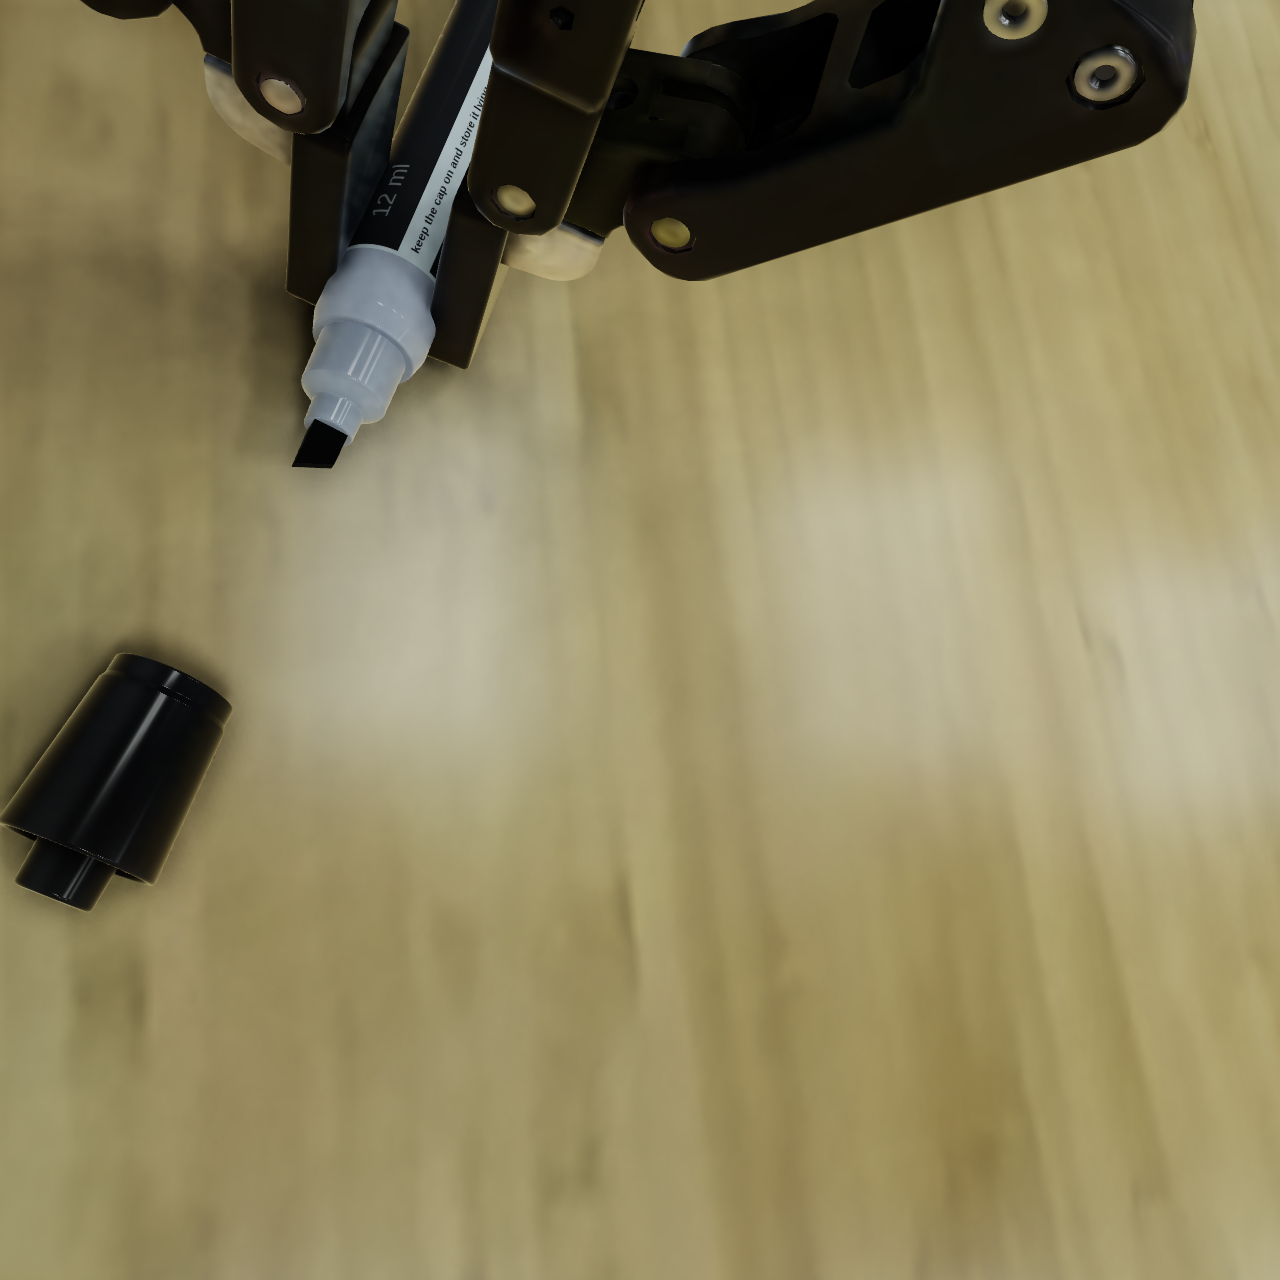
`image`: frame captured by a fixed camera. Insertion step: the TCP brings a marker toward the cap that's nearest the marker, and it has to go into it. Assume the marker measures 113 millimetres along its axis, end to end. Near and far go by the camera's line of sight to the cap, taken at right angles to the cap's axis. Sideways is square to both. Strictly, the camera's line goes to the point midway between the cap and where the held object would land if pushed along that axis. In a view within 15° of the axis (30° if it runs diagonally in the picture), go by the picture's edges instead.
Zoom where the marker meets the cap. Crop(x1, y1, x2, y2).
crop(0, 160, 660, 820)
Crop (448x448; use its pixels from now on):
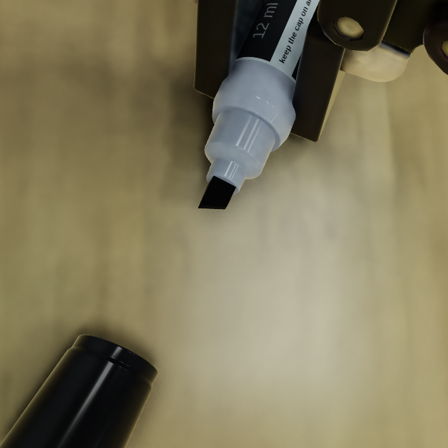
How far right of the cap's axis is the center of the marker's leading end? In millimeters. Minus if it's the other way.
0.6
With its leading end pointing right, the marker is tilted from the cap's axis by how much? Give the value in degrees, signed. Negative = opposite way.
5
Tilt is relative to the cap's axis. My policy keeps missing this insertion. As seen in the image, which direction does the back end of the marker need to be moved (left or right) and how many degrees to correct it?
Right, 5 degrees
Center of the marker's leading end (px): [205, 210]
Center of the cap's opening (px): [119, 354]
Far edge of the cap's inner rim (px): [115, 361]
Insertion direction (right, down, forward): [-0.33, 0.86, -0.40]
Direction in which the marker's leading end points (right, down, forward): [-0.25, 0.89, -0.38]
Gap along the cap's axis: 32.6 mm
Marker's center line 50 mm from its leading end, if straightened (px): [307, 34]
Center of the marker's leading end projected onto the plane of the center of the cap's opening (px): [123, 353]
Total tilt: 5°
